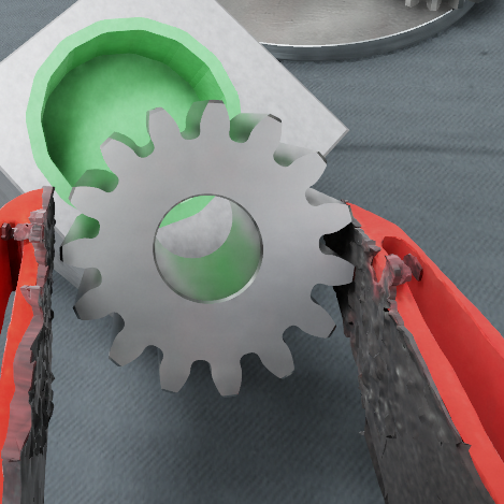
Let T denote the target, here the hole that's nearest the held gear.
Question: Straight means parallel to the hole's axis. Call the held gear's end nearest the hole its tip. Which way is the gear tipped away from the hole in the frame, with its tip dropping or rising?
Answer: rising
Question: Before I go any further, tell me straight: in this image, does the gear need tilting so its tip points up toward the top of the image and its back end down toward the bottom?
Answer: No
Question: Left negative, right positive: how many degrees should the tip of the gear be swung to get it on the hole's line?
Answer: -9°
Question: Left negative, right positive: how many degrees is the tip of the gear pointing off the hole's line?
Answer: 9°
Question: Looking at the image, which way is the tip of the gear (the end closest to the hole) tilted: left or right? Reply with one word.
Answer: right
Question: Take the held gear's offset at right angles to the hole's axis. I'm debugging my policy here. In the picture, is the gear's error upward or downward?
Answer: Downward
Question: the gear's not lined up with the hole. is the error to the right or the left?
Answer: to the right
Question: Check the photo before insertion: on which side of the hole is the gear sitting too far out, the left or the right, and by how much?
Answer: The right, 6 mm
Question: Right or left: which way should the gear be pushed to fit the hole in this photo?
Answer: It should be pushed to the left.
